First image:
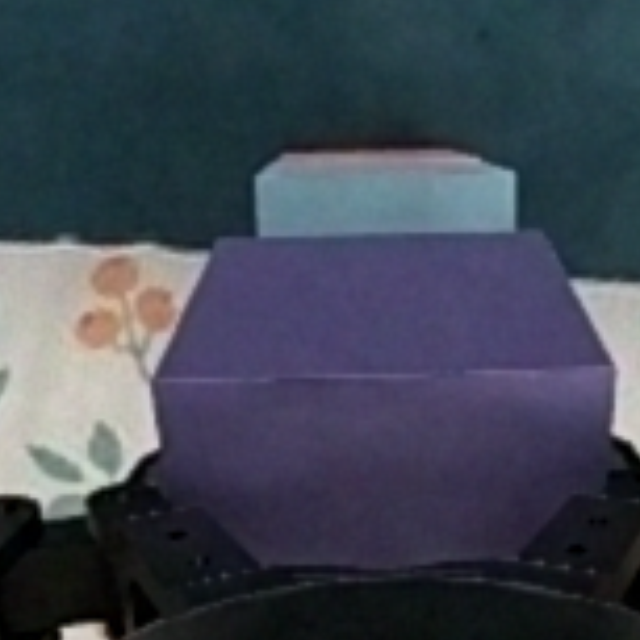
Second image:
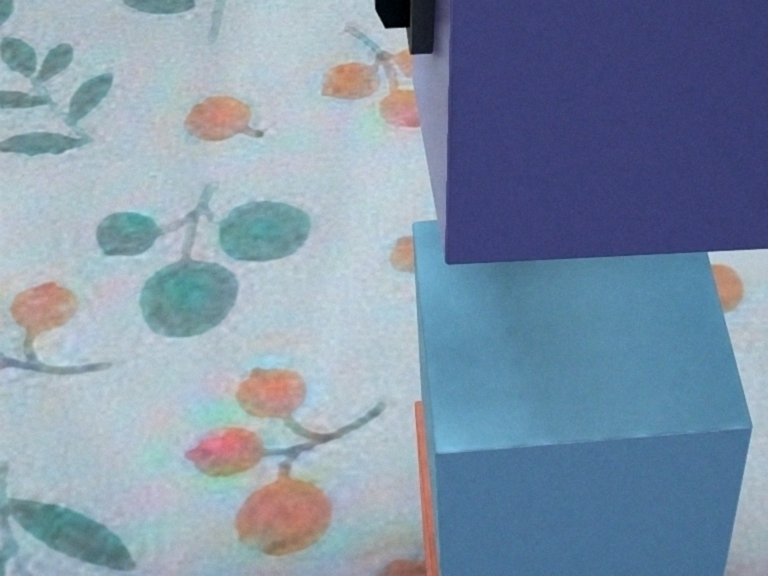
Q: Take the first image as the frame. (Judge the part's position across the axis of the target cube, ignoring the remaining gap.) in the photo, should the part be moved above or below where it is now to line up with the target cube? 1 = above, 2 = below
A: 1

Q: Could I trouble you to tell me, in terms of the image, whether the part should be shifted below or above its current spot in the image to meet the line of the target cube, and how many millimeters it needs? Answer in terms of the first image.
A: Above, 10.0 mm

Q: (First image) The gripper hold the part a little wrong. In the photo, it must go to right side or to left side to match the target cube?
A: Right side

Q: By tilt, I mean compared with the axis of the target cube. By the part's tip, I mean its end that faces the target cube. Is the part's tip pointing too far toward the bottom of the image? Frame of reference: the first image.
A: No

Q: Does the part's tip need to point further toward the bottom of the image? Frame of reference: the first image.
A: Yes

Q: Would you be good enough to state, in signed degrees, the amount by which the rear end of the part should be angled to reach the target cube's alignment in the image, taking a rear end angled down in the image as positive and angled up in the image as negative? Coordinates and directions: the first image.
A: -10°

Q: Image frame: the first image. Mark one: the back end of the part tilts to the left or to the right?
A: left
